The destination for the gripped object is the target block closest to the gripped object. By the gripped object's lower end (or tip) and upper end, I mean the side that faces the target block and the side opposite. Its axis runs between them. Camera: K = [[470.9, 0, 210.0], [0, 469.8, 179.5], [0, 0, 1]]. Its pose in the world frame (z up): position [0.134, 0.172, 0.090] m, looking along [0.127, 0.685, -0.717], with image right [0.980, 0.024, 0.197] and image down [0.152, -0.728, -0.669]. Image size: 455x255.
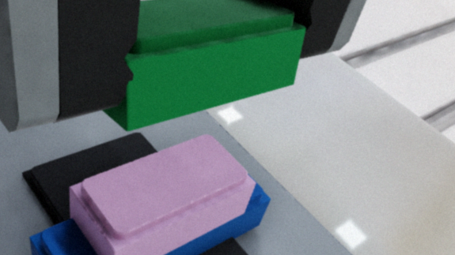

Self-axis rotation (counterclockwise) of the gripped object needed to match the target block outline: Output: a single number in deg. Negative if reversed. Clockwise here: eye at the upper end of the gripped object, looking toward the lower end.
0.8

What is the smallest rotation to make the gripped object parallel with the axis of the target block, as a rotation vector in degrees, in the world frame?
[11, 6, 0]

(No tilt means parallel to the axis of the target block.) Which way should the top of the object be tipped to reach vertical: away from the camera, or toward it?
toward

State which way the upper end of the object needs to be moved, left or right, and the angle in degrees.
Right, 6.4 degrees

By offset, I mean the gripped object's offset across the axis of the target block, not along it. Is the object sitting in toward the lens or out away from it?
out

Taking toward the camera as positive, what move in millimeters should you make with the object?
2 mm

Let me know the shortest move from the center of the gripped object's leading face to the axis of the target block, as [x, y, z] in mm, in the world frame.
[-0.4, -2.4, 0.0]

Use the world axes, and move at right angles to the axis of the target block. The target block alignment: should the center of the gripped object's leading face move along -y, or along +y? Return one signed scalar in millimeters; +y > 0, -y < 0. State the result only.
-2

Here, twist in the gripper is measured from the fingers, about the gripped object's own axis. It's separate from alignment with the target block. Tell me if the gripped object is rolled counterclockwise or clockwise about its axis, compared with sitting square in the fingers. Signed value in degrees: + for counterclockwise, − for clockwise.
-1.0

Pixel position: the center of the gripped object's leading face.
(189, 84)

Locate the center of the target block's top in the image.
(169, 177)

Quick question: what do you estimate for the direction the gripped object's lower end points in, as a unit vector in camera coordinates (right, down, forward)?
[-0.10, 0.81, 0.58]

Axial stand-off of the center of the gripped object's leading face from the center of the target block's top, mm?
20 mm

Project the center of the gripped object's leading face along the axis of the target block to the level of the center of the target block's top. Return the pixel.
(172, 168)
